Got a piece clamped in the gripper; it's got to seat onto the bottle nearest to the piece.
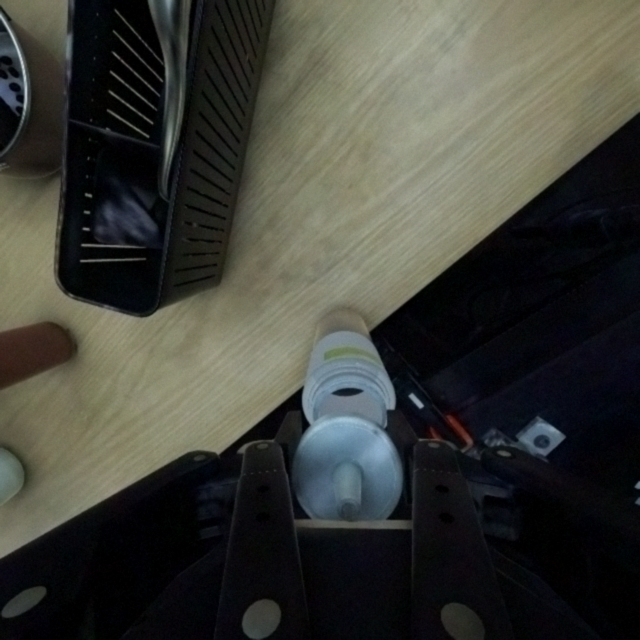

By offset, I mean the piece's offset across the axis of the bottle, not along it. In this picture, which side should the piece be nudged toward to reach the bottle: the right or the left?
It should be nudged toward the right.

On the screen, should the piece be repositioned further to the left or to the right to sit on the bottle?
It should be repositioned further to the right.

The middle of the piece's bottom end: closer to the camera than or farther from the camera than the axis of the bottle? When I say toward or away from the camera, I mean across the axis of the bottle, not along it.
Farther

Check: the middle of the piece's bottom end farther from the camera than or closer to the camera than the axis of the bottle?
Farther

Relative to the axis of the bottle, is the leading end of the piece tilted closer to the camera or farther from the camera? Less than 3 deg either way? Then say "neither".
Farther

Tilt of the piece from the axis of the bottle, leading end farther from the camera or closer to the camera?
Farther

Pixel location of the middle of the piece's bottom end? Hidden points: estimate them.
(346, 463)

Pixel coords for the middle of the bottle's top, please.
(350, 417)

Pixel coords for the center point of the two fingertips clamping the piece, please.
(344, 431)

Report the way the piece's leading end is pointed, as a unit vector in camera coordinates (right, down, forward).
[0.07, 0.12, 0.99]

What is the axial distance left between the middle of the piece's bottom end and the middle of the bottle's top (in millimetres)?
25.1

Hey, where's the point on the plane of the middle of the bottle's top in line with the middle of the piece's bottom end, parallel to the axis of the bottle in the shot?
(343, 425)
